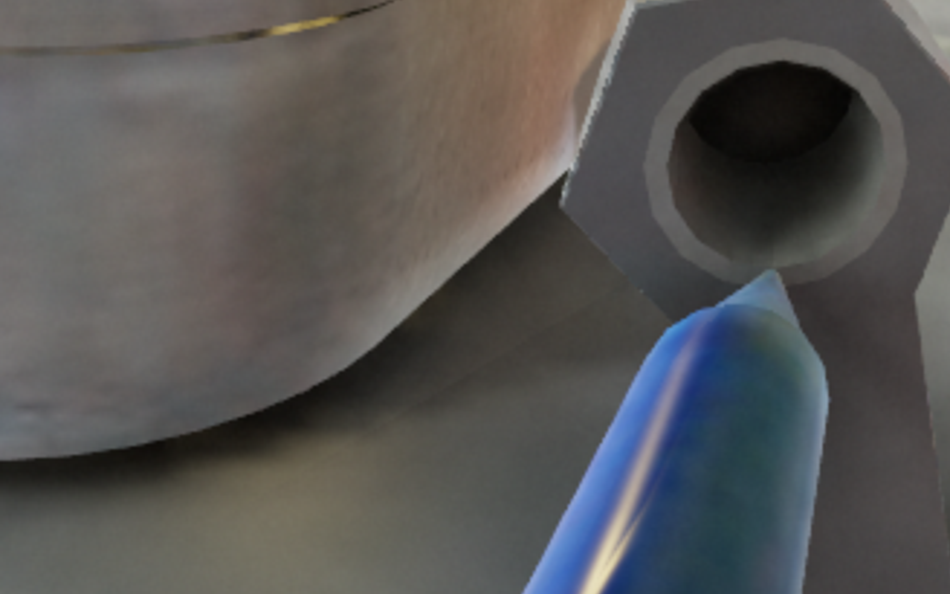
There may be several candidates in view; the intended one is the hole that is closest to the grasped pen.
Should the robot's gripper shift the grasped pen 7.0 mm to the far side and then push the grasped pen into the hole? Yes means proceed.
No. That move goes the wrong way. Swing the grasped pen's rear end 7° right and 8° to the far side, pivoting on its leading end. Shift the grasped pen 7.0 mm to the near side. Then guide it straight in.
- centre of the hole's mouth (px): [778, 165]
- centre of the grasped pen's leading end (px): [771, 279]
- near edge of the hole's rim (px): [767, 61]
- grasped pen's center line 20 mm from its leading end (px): [730, 414]
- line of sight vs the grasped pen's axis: 19°
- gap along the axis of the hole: 1.2 mm
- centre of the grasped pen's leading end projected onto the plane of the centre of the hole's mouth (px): [770, 270]
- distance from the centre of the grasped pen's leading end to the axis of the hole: 7.1 mm
